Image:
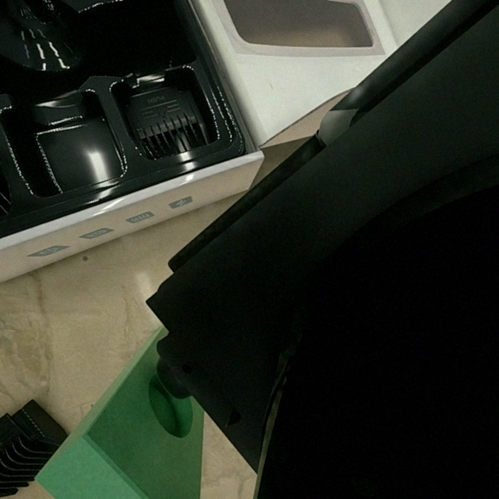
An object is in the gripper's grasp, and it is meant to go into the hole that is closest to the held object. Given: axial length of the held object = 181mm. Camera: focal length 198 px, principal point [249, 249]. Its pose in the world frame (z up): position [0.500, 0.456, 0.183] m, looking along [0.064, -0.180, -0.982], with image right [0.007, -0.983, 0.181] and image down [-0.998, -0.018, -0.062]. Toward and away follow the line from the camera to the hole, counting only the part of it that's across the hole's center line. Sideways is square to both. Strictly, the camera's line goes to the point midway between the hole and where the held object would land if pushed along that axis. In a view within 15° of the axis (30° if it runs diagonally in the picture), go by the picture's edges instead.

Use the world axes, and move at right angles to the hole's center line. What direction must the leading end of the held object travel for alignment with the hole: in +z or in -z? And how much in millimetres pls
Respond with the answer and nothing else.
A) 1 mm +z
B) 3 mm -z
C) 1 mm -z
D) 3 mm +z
D

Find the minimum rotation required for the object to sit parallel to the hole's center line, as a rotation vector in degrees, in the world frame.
[-4, -4, 2]

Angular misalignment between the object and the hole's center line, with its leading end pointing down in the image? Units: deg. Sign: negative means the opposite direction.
0

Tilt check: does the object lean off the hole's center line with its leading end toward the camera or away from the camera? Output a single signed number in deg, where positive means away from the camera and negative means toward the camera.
-6

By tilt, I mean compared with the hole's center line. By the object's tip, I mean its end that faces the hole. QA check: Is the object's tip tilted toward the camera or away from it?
The tip is tilted 6° toward the camera.

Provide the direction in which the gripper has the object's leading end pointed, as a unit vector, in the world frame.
[-0.61, 0.78, 0.10]

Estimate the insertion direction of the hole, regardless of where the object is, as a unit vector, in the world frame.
[-0.64, 0.77, 0.00]

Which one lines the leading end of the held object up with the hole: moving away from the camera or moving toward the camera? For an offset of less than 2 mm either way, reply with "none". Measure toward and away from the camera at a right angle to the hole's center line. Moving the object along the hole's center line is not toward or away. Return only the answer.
none
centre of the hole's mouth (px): [172, 400]
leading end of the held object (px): [166, 381]
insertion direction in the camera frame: [-0.76, 0.63, -0.18]
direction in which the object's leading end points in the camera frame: [-0.76, 0.59, -0.28]
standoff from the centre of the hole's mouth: 2 mm
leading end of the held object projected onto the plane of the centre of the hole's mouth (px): [163, 384]
